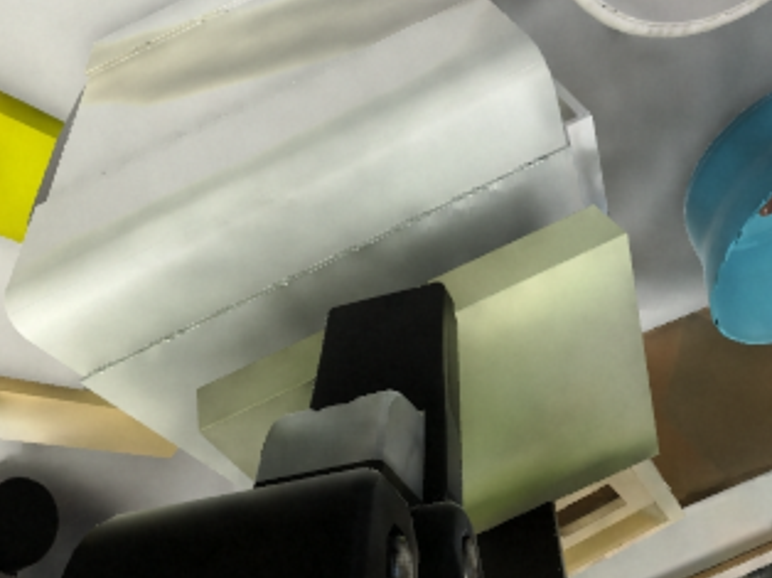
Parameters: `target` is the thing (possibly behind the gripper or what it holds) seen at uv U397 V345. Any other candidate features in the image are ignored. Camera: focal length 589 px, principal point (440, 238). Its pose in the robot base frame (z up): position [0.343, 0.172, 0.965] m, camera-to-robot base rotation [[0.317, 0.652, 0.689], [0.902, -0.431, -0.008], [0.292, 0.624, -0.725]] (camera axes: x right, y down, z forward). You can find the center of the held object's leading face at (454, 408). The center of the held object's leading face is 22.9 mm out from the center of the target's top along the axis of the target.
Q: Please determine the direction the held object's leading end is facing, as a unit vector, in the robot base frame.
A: [0.08, 0.01, -1.00]
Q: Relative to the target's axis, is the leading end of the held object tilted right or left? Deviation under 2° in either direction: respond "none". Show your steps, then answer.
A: Leading end at (454, 408)
10 mm back along its center line: (468, 447)
If it were straight, that would be at (469, 448)
The difference has a component of 1.2 px left
At about 4.86 px/mm, that's 1.2 / 4.86 = 0.2 mm
Its tail end leans asin(0.2 / 10) = 1° that way, so its leading end points right
Final answer: none
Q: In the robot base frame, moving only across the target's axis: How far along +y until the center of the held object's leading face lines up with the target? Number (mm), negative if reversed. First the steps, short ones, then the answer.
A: Move right ≈ -7.8 mm, along [0.16, 0.99, 0.00]
Move to the far side ≈ 1.4 mm, along [0.99, -0.16, 0.00]
y: -7.8 × 0.99 + 1.4 × -0.16 = -7.9 mm
Final answer: -7.9
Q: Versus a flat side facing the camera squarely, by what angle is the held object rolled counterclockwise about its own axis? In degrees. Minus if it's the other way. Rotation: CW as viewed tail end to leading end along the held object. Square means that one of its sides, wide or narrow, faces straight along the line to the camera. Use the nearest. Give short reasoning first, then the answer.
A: Across its leading end, its midline runs from (287, 485) to (624, 330)
Square to the camera, that would run from (276, 473) to (625, 346)
So it's rolled about 8° counterclockwise
Final answer: 8
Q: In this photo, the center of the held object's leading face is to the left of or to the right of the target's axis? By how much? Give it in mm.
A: 7.8 mm right
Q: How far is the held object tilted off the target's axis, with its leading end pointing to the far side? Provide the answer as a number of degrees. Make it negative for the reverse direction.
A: 4
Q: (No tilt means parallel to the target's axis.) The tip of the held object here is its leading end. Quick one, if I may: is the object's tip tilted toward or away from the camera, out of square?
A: Away
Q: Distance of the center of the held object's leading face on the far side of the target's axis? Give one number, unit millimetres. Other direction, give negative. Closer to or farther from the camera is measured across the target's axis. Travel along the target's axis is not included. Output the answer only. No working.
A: -1.4
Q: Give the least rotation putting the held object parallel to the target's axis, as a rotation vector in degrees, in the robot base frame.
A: [-1, 5, 0]
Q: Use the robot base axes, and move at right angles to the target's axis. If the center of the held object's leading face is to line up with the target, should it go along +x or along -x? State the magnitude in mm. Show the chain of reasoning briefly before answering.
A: Move right ≈ -7.8 mm, along [0.16, 0.99, 0.00]
Move to the far side ≈ 1.4 mm, along [0.99, -0.16, 0.00]
x: -7.8 × 0.16 + 1.4 × 0.99 = 0.1 mm
Final answer: 0.1 mm +x
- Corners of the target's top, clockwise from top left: (61, 372), (595, 116), (631, 327), (261, 502)
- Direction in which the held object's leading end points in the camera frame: [-0.25, -0.58, 0.78]
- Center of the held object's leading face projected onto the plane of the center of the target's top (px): (426, 331)
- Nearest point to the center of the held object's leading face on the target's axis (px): (422, 424)
